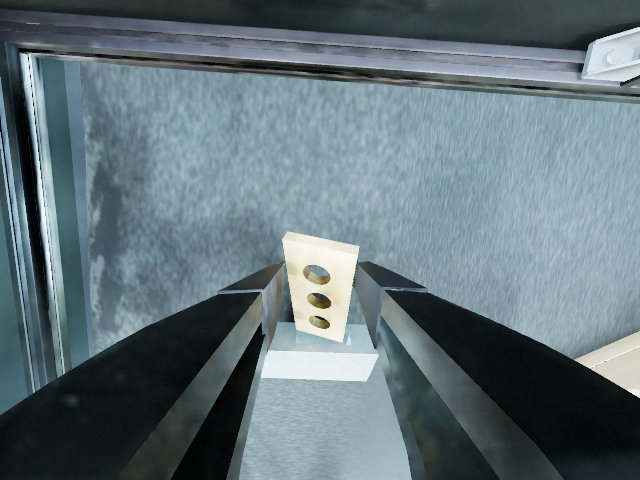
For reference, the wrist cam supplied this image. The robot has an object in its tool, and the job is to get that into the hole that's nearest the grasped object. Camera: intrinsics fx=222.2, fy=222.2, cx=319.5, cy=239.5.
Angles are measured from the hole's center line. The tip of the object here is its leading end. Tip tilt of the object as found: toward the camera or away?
As found, the tip is tilted 2.0° toward the camera.
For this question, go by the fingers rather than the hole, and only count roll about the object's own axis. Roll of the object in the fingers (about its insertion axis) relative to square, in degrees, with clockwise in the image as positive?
16.4°
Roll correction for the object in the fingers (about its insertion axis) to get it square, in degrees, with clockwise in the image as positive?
-16.4°
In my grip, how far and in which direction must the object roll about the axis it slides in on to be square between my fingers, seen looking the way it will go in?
16.4° counterclockwise
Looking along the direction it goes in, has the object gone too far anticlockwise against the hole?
No
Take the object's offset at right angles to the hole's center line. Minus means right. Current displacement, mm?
2 mm
